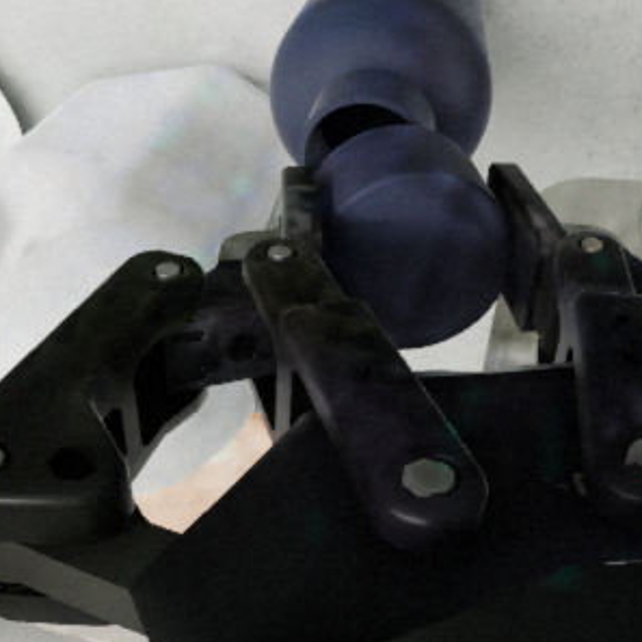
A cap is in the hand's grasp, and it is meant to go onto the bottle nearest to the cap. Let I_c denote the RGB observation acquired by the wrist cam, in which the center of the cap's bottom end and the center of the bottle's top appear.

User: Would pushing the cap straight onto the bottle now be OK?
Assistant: Not yet. Swing the cap's back end 12° to the left and 6° further from the camera, pivoting on its leading end. Move the cap 9.5 mm to the left and 1.8 mm further from the camera. Then slide it straight on.
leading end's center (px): (394, 208)
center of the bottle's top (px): (364, 160)
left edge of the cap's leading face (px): (304, 199)
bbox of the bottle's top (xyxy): [297, 96, 433, 219]
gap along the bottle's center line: 25.0 mm
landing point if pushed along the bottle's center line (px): (401, 161)
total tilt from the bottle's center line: 14°
